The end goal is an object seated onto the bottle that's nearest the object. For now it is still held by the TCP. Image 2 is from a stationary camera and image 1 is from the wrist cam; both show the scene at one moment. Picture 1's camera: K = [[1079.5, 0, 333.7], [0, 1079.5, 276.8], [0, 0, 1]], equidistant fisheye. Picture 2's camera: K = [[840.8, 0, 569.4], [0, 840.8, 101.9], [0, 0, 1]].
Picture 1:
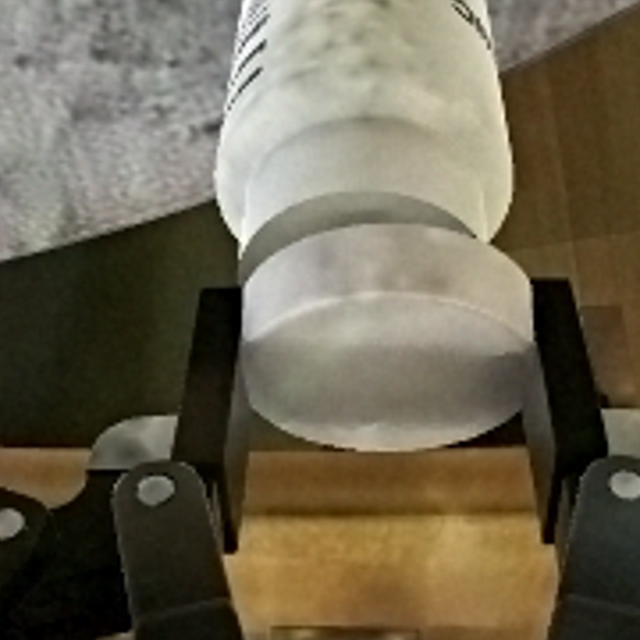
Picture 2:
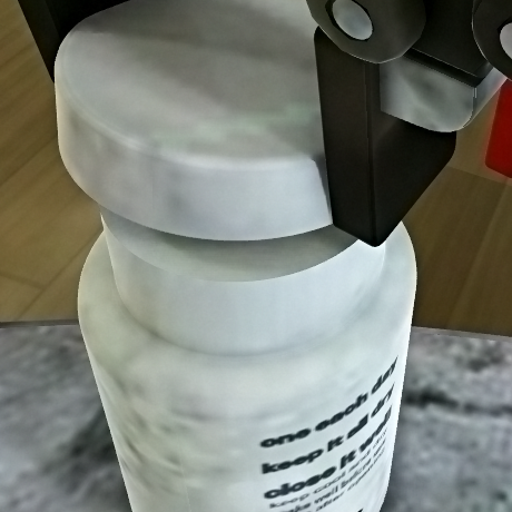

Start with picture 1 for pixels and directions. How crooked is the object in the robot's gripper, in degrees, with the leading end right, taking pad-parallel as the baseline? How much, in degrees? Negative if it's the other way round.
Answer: 1
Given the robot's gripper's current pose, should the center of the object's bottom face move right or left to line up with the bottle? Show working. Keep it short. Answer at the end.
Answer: Leading end at (387, 314), bottle at (364, 285)
Gap along the axis ≈ 4.0 mm
Pushed straight on, it lands at (387, 296)
Its miss has a component of 22.7 px right
Scale that way ≈ 6.25 px/mm
Offset = 22.7 / 6.25 = 3.6 mm
Final answer: Left
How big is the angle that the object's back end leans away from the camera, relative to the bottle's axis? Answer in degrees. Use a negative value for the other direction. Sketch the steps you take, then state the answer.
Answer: If it were straight, the object would be seen about 48° from end-on
It's seen about 56° from end-on
Its back end leans 56 - 48 = 8° away from the camera, so its leading end points toward the camera
Final answer: 8
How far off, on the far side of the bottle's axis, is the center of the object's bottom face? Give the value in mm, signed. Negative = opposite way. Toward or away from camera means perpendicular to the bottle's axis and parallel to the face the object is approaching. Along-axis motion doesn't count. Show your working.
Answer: Picture 1: leading end at (387, 314), bottle at (364, 285)
Picture 2: leading end at (242, 132), bottle at (251, 171)
Let g be the gap along the axis, d the offset away from picture 1's camera, and s the offset to the right in picture 1
s ≈ 3.6 mm
In picture 1 it looks 4.6 mm out along the axis: 0.73 g + 0.68 d - 0.01 s = 4.6
In picture 2 it looks -1.0 mm across the axis (right is positive): 0.68 d - 0.73 s = -1.0
Solving: g = 4.1 mm, d = 2.4 mm
Final answer: 2.4
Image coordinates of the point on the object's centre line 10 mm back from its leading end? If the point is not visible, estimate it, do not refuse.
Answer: (388, 368)
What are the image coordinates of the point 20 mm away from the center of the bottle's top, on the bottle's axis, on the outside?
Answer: (364, 384)
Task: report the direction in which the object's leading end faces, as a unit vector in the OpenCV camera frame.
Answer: [0.02, -0.81, 0.59]
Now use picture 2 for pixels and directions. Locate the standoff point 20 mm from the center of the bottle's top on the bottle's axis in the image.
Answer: (246, 66)
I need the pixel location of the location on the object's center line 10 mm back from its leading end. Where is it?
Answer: (246, 76)
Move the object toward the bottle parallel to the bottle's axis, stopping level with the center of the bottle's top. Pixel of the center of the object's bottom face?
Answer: (243, 151)
